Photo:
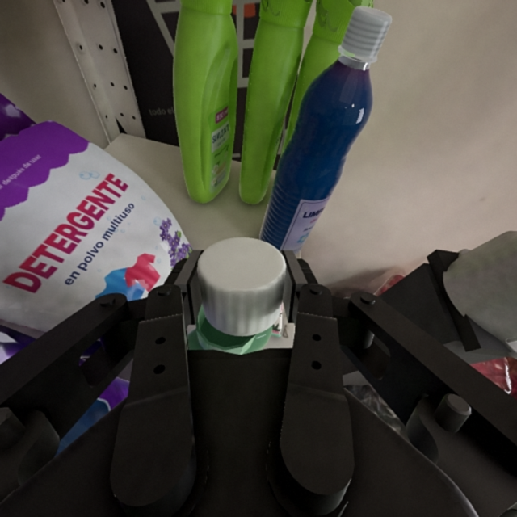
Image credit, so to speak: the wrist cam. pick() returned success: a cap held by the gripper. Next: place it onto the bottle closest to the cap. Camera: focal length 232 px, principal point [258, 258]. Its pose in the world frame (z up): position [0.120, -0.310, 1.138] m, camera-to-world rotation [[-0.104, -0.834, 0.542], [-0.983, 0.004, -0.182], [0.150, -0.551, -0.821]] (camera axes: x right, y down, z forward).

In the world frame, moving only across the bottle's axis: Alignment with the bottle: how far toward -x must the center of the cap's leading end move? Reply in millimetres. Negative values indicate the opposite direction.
4.1
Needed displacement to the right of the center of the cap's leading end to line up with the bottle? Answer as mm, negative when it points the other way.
-6.9
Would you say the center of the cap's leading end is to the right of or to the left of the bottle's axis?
right
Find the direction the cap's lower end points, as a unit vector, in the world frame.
[-0.29, -0.07, -0.95]
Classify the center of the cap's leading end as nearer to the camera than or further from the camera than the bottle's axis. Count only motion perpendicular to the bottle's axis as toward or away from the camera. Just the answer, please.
further
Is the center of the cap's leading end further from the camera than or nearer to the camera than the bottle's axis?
further
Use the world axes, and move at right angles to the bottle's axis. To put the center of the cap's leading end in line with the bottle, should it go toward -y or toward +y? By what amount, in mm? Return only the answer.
8.0 mm +y
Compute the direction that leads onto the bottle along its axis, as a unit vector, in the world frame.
[0.00, 0.00, -1.00]
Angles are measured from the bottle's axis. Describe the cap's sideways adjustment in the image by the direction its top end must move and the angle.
Right, 7.7°
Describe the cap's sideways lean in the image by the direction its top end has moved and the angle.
Left, 7.7°
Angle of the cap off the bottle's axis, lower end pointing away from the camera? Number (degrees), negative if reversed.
-15.8
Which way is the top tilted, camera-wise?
Away from the camera.
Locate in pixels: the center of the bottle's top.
[228, 315]
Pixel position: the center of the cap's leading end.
[242, 304]
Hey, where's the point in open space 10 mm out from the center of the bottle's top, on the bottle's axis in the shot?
[229, 309]
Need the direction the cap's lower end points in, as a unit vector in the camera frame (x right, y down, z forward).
[-0.04, 0.77, 0.64]
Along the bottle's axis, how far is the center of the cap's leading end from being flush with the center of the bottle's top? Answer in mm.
6.2 mm
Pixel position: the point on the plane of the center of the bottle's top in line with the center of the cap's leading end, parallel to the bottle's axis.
[241, 308]
